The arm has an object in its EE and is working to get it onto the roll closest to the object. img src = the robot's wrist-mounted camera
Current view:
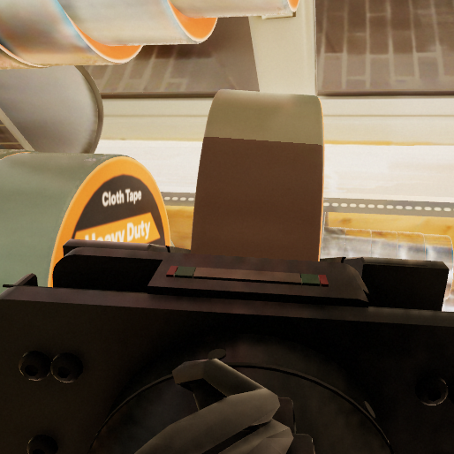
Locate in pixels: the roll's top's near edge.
[47, 284]
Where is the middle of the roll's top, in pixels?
[125, 280]
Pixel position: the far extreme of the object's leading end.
[224, 238]
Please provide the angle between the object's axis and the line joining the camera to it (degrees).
83.5°
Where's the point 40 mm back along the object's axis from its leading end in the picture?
[294, 237]
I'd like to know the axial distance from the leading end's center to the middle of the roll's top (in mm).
43.5 mm
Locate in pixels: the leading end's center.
[212, 230]
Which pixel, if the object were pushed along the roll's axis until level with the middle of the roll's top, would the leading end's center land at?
[129, 226]
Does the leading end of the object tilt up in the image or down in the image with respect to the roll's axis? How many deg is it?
up, 0.4°
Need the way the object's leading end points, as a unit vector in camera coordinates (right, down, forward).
[-1.00, -0.07, 0.03]
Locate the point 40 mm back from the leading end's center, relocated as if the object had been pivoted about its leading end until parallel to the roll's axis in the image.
[294, 235]
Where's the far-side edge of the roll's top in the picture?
[170, 278]
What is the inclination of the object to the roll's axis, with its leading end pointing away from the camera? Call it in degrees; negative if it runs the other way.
-9.8
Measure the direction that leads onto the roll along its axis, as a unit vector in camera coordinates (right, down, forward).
[-0.98, -0.05, 0.20]
